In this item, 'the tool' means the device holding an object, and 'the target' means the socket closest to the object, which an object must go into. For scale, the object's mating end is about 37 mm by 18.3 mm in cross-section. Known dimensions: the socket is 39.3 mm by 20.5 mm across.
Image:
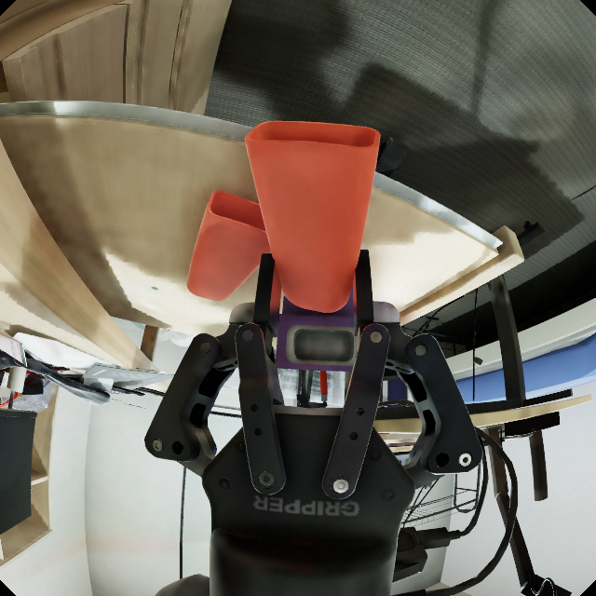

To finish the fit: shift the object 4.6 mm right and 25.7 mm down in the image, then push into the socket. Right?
Not yet. Tilt the object's tail end 22° down in the image, pivoting on its leading end. Twist it 12° counterclockwise, as seen from its tail end. Then make that move, and slide it straight in.

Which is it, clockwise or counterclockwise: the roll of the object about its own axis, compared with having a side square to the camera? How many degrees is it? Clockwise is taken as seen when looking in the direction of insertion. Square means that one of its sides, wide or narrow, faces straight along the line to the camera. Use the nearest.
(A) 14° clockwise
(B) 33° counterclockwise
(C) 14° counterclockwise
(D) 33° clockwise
A

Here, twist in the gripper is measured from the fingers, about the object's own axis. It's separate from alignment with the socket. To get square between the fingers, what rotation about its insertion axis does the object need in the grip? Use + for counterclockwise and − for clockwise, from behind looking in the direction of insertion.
12°

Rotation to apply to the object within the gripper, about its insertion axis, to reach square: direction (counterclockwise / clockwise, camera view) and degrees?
counterclockwise, 12°
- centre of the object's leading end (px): (316, 301)
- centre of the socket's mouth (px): (323, 345)
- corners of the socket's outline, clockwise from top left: (294, 328), (354, 330), (353, 362), (292, 359)
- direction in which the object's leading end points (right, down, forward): [0.06, 0.56, 0.82]

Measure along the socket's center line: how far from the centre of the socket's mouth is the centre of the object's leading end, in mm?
Hard to tell from nearly end-on: about 11 to 31 mm. A look from the side would help.
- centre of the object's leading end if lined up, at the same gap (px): (325, 344)
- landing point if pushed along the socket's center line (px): (316, 306)
